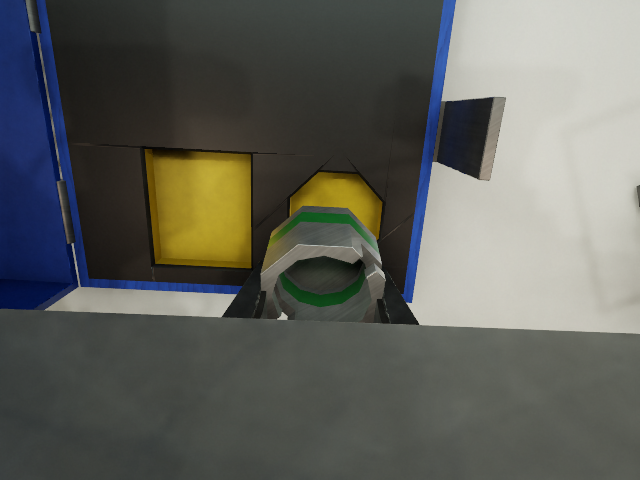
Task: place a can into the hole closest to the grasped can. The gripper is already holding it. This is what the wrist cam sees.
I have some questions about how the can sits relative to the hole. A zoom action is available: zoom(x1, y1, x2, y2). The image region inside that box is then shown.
zoom(240, 110, 490, 360)
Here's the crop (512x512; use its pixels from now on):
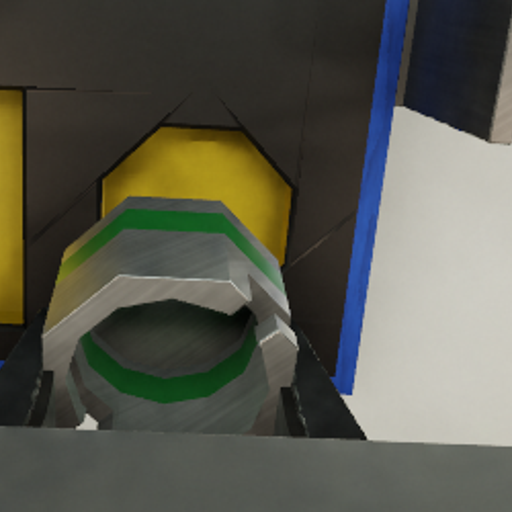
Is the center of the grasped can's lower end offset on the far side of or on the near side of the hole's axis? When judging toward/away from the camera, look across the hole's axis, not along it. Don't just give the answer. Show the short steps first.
Leading end at (169, 292), hole at (194, 224)
Gap along the axis ≈ 27.0 mm
Pushed straight in, it lands at (168, 251)
Its miss has a component of 25.0 px to the far side
Scale that way ≈ 4.13 px/mm
Offset = 25.0 / 4.13 = 6.1 mm
Answer: far side
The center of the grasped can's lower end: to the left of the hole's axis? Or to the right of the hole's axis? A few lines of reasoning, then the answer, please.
Leading end at (169, 292), hole at (194, 224)
Gap along the axis ≈ 27.0 mm
Pushed straight in, it lands at (168, 251)
Its miss has a component of 26.8 px left
Scale that way ≈ 4.31 px/mm
Offset = 26.8 / 4.31 = 6.2 mm
Answer: left
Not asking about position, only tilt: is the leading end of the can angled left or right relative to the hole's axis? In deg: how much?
1° right
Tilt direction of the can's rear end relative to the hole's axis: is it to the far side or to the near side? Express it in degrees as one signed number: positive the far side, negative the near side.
11
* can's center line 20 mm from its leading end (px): (168, 350)
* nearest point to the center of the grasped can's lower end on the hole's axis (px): (198, 261)
